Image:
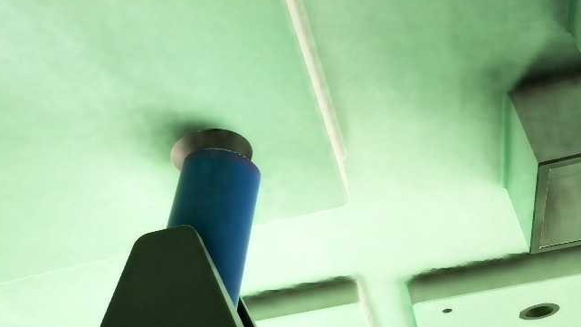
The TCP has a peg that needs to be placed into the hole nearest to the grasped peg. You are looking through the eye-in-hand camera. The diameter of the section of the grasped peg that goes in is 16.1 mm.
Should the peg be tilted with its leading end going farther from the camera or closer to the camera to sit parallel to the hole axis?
farther

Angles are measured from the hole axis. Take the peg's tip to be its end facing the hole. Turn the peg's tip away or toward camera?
away

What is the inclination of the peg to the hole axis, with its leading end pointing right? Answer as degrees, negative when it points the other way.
14

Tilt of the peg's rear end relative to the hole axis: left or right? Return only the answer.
left

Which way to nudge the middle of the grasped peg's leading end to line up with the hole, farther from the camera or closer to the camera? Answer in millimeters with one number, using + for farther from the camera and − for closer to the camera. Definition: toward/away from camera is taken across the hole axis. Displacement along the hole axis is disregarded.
2

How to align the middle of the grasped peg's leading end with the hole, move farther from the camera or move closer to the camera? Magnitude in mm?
2 mm farther
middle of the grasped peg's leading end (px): [222, 170]
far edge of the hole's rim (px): [213, 179]
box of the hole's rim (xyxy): [171, 129, 251, 179]
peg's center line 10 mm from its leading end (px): [212, 212]
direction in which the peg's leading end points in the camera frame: [0.20, -0.85, 0.49]
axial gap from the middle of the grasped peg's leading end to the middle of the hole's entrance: 5 mm
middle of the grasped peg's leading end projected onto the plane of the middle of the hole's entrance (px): [220, 150]
